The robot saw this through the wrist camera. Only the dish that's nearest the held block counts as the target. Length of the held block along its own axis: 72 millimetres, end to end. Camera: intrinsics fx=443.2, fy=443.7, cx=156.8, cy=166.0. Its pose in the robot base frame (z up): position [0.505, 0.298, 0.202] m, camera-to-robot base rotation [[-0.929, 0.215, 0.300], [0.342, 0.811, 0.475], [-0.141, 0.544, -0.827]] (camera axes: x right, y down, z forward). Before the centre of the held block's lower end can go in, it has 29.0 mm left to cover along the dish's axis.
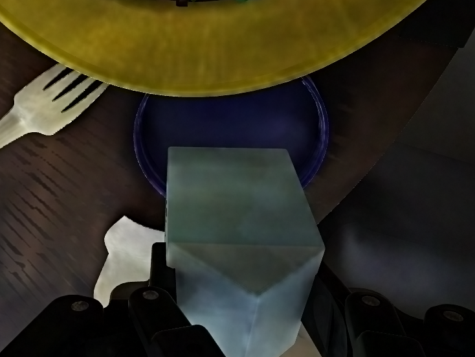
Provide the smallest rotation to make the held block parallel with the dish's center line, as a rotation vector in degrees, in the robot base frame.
[4, 5, 0]
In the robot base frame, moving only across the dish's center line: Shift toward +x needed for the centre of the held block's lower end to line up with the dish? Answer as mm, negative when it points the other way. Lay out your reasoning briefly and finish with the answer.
Move to the right ≈ 2.2 mm, along [-0.96, 0.29, 0.00]
Move further from the camera ≈ -9.0 mm, along [0.29, 0.96, 0.00]
x: 2.2 × -0.96 + -9.0 × 0.29 = -4.7 mm
Answer: -4.7
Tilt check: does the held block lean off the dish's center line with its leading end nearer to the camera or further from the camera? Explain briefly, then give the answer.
If it were straight, the held block would be seen about 37° from end-on
It's seen about 39° from end-on
Its rear end leans 39 - 37 = 2° further from the camera, so its leading end points nearer to the camera
Answer: Nearer
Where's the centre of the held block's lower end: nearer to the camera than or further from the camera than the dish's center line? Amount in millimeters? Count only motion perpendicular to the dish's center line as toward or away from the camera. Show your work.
Leading end at (221, 195), dish at (227, 143)
Gap along the axis ≈ 29.0 mm
Pushed straight in, it lands at (222, 159)
Its miss has a component of 16.0 px further from the camera
Scale that way ≈ 1.78 px/mm
Offset = 16.0 / 1.78 = 9.0 mm
Answer: 9.0 mm further
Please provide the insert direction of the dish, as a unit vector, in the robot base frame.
[0.00, 0.00, -1.00]
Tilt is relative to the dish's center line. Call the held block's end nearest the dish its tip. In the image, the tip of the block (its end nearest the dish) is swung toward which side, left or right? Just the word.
left
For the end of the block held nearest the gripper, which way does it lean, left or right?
right
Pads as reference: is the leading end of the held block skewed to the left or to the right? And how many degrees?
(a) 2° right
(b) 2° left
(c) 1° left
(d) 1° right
a
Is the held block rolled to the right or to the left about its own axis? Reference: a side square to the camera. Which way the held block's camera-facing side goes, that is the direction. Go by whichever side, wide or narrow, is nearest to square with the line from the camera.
Right
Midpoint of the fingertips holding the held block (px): (228, 266)
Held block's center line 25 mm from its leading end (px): (225, 235)
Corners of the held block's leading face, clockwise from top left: (167, 144), (287, 147), (267, 239), (164, 235)
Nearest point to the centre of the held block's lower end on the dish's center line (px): (226, 178)
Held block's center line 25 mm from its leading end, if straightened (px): (219, 233)
